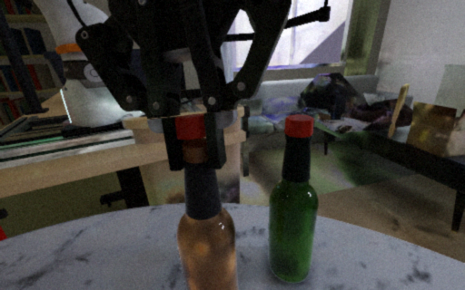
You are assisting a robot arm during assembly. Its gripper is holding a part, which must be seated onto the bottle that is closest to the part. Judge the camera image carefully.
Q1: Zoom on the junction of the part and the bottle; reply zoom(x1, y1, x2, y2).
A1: zoom(140, 80, 240, 180)
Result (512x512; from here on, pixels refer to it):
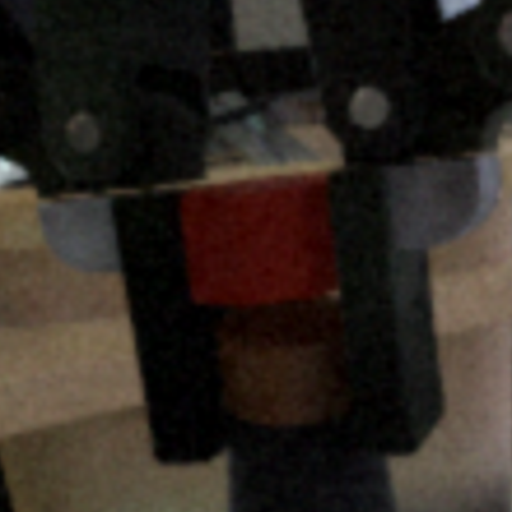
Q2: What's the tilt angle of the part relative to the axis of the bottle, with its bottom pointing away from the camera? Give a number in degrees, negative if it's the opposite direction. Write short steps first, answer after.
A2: If it were straight, the part would be seen about 71° from end-on
It's seen about 79° from end-on
Its rear end leans 79 - 71 = 8° farther from the camera, so its bottom points closer to the camera
Final answer: -8
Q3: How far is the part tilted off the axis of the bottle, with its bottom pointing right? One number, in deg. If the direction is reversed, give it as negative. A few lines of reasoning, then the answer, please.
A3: Bottom at (283, 285)
10 mm back along its center line: (272, 212)
If it were straight, that would be at (275, 214)
The difference has a component of 2.4 px left
At about 7.65 px/mm, that's 2.4 / 7.65 = 0.3 mm
Its rear end leans asin(0.3 / 10) = 2° that way, so its bottom points right
Final answer: 2
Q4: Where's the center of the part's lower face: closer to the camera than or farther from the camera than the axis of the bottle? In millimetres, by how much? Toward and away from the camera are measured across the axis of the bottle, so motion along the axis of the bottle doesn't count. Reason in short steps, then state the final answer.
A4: Bottom at (283, 285), bottle at (291, 319)
Gap along the axis ≈ 4.4 mm
Pushed straight on, it lands at (287, 315)
Its miss has a component of 4.4 px farther from the camera
Scale that way ≈ 2.56 px/mm
Offset = 4.4 / 2.56 = 1.7 mm
Final answer: Farther, 1.7 mm
